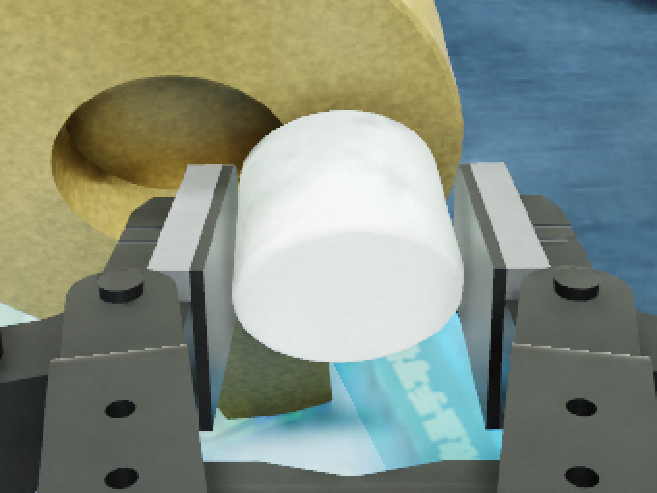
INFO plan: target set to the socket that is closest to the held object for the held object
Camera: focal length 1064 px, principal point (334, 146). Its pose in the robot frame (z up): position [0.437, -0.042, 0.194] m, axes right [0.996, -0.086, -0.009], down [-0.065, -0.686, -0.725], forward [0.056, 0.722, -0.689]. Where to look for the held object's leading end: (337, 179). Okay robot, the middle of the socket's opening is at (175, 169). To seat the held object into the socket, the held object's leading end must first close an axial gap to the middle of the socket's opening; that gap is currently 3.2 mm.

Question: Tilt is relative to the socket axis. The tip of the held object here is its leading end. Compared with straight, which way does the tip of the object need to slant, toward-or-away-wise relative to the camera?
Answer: Away from the camera
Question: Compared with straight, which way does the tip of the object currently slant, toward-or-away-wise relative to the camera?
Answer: Toward the camera
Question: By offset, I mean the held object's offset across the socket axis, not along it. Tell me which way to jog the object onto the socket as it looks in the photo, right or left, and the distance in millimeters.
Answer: Left, 25.4 millimeters
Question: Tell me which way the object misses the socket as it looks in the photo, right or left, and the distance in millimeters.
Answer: Right, 25.4 millimeters
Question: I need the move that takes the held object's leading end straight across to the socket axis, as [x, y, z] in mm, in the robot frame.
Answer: [-25.4, 0.0, 1.3]
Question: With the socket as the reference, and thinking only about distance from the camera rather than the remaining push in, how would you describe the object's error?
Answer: Further from the camera than the target
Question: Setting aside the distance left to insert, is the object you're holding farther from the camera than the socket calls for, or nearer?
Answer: Farther
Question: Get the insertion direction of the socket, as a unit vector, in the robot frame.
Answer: [0.00, 1.00, 0.00]
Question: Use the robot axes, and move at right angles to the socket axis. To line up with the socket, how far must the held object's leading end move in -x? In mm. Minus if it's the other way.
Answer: 25.4
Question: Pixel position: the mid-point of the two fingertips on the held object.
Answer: (347, 241)
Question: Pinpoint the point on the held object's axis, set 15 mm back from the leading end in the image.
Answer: (345, 253)
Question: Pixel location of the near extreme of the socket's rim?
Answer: (164, 76)
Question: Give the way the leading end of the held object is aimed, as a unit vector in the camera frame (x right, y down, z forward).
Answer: [-0.07, -0.72, 0.69]
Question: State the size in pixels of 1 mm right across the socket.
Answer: 6.4
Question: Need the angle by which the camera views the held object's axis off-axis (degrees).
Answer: 48
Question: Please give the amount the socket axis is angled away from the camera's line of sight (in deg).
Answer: 45
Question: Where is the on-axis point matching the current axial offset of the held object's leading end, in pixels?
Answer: (175, 184)
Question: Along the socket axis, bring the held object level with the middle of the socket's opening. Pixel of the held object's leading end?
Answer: (336, 164)
